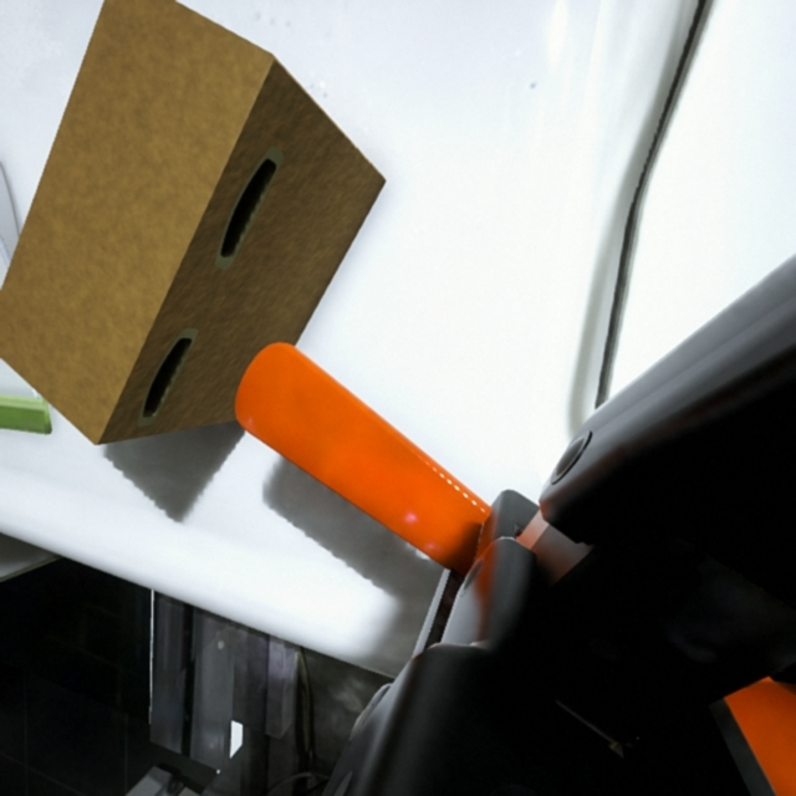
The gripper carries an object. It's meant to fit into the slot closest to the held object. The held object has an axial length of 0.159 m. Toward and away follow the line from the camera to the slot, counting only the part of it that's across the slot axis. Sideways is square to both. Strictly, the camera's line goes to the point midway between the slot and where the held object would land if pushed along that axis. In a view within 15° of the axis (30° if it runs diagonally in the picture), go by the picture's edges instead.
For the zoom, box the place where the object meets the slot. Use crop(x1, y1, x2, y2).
crop(120, 80, 590, 550)
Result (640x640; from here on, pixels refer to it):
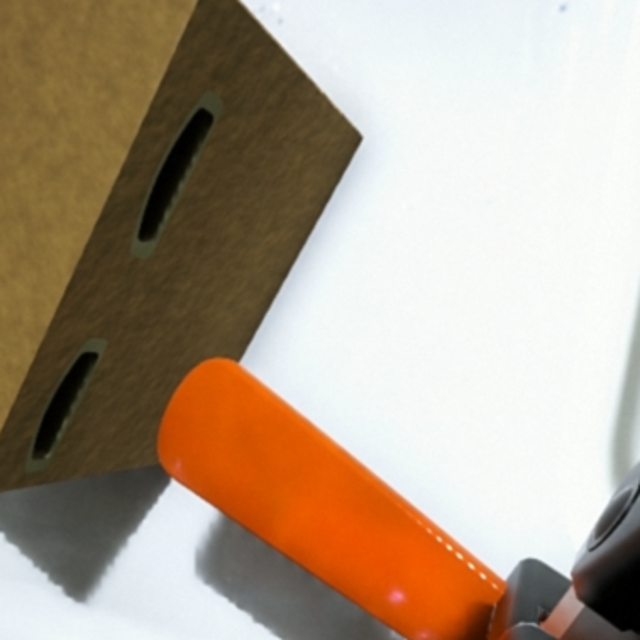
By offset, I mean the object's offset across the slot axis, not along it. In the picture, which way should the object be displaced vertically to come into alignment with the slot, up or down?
Down
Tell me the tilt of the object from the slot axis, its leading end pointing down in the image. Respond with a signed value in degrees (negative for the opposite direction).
1
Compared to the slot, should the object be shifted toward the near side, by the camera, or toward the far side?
Toward the far side, 6.7 mm.
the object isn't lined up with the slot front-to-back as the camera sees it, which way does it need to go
back, away from the camera
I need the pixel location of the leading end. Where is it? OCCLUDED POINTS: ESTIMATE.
x=174, y=400
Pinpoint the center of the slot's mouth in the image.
x=61, y=407
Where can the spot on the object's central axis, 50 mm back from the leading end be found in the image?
x=417, y=581
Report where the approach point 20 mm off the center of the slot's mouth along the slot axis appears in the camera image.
x=139, y=472
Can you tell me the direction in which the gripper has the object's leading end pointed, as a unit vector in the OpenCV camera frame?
[-0.80, -0.56, 0.21]
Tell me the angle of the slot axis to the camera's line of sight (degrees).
54°
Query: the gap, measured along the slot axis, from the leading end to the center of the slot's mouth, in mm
19.5 mm
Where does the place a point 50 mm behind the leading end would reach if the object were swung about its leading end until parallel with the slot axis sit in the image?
x=413, y=587
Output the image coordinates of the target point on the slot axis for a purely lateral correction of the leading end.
x=137, y=470
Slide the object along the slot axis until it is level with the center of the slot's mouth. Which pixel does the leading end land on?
x=94, y=338
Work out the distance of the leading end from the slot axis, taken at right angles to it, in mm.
14.6 mm
